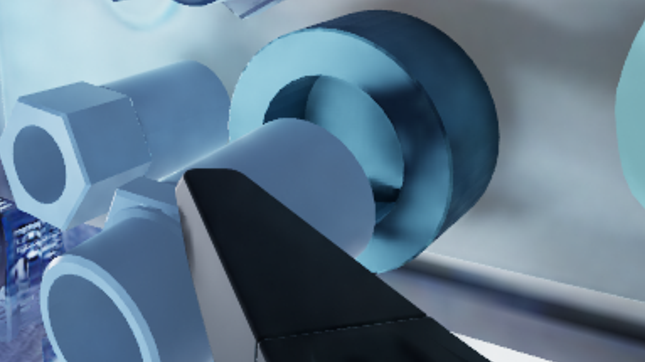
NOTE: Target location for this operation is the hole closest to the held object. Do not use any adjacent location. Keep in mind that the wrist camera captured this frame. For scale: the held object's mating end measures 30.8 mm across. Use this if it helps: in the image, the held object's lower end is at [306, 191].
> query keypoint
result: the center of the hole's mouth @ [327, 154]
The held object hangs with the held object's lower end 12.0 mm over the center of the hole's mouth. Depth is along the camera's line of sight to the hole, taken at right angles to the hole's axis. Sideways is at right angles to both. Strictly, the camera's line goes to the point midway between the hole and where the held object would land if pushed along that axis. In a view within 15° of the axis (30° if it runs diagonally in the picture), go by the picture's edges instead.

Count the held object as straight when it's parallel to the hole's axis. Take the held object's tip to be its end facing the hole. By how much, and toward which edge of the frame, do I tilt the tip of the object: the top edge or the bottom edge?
3° toward the bottom edge
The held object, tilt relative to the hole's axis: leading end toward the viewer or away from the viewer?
Toward
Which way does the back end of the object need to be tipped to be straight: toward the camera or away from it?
The back end needs to be tipped toward the camera.
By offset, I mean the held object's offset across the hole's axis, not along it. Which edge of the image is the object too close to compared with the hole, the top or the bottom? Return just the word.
bottom
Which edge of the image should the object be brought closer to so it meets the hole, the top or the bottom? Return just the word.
top
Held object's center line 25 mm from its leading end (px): [226, 247]
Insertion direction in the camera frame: [0.65, -0.21, 0.73]
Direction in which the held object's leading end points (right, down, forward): [0.65, -0.27, 0.70]
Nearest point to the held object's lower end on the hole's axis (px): [295, 172]
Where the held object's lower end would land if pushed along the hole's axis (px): [337, 172]
